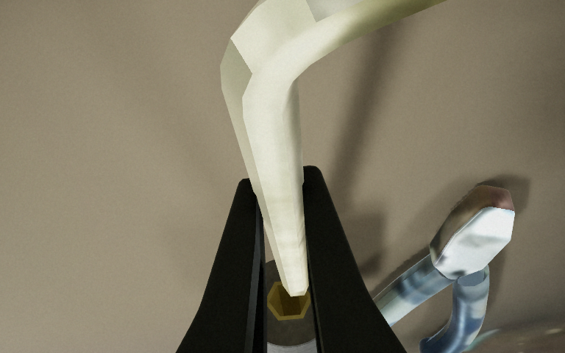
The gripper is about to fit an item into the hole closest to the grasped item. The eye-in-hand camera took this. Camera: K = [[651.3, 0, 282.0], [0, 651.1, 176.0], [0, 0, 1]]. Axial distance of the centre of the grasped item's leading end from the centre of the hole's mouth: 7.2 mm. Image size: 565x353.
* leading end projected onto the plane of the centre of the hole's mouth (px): (297, 292)
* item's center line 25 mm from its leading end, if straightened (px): (290, 250)
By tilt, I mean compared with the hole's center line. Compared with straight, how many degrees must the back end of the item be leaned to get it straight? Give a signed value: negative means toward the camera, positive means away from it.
+15.5°
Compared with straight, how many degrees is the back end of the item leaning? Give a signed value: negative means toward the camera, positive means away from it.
-15.5°
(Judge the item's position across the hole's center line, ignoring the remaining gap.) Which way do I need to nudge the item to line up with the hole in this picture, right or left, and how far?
Left, 3.7 mm
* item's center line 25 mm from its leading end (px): (294, 270)
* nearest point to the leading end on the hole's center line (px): (286, 291)
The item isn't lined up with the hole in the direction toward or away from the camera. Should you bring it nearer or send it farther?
Nearer
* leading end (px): (296, 283)
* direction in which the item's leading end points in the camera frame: [0.05, 0.32, 0.95]
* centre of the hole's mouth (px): (288, 299)
